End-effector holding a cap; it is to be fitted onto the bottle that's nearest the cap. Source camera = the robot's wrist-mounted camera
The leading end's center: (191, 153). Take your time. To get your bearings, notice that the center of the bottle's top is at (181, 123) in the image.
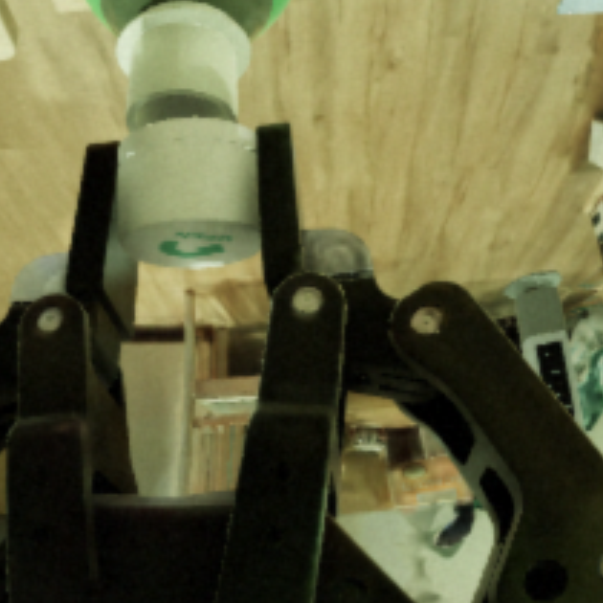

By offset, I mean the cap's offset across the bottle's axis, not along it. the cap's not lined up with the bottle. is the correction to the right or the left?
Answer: to the left
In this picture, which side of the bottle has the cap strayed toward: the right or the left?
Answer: It has strayed toward the right.
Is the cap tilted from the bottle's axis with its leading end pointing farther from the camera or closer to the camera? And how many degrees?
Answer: closer, 6°
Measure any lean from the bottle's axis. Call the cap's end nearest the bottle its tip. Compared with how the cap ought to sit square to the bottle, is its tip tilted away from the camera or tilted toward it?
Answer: Toward it
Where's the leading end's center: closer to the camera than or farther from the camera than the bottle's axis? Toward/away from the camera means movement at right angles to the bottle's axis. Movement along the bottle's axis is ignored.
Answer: closer
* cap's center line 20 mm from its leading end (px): (193, 243)
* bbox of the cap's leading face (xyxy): [117, 116, 264, 183]
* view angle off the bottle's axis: 55°
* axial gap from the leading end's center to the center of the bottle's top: 11 mm
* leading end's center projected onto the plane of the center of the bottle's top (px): (192, 110)
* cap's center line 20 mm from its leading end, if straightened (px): (189, 239)
